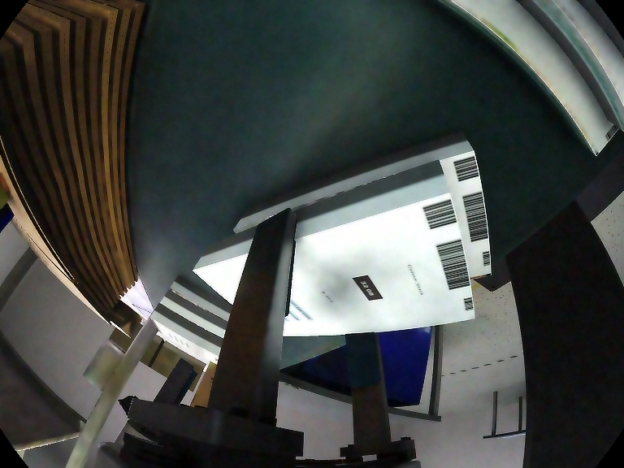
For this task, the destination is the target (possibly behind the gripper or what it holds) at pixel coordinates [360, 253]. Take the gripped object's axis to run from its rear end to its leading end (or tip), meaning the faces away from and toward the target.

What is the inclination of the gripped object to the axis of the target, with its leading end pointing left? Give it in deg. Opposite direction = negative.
+1.5
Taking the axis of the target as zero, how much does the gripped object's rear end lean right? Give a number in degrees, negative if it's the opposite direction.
+1.5
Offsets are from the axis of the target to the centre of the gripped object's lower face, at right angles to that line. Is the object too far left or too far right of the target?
left
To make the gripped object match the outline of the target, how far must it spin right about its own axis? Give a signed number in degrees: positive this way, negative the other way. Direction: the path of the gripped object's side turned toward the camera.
+1.1
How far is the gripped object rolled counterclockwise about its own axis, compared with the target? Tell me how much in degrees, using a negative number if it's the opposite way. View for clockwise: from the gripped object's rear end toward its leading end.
+1.1
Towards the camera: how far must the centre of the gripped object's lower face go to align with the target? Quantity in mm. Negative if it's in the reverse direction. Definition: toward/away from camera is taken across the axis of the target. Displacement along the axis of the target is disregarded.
+6.2
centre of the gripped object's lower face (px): (331, 265)
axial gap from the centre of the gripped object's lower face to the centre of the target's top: 9.4 mm
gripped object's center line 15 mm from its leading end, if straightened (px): (325, 285)
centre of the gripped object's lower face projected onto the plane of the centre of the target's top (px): (334, 254)
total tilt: 1.6°
